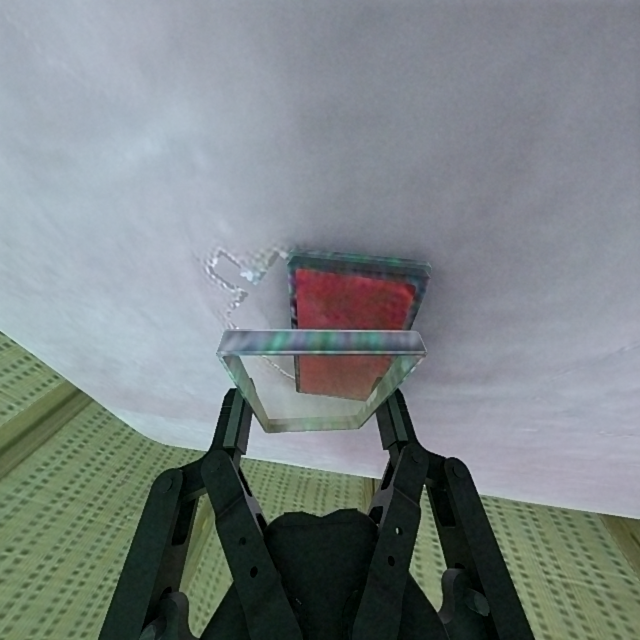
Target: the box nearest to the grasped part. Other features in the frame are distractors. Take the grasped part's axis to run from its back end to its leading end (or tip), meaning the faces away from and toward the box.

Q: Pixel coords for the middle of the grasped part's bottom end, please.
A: [316, 390]
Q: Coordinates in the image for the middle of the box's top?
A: [344, 351]
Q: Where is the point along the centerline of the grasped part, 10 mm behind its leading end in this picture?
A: [317, 407]
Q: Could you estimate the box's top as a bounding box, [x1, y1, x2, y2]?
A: [285, 261, 433, 407]
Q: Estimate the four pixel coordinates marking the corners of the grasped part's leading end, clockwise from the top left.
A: [220, 328], [421, 330], [358, 417], [266, 419]
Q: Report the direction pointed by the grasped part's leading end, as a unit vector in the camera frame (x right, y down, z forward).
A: [-0.04, -0.77, 0.64]
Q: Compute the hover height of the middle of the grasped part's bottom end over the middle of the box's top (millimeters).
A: 28 mm
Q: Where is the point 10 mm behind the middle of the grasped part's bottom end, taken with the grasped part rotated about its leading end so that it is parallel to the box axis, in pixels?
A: [313, 405]
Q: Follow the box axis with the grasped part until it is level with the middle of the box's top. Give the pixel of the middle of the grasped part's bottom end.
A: [324, 358]
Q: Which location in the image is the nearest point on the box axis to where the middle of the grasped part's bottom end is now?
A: [340, 385]
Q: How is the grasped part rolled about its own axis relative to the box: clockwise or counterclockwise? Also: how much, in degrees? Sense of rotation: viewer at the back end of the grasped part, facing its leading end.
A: Clockwise, 3 degrees
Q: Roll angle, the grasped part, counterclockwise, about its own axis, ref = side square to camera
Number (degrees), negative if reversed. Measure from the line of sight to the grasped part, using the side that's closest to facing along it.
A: -4
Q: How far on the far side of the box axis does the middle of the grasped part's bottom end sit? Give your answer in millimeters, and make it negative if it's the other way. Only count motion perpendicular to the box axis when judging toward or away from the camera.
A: 11
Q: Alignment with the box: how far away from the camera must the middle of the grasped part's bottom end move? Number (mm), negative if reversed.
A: -11
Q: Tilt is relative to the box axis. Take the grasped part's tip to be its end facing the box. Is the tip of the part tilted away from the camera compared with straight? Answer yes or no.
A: no
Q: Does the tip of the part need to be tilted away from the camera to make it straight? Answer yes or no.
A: yes
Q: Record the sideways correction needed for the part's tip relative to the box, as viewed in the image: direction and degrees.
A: Right, 13°
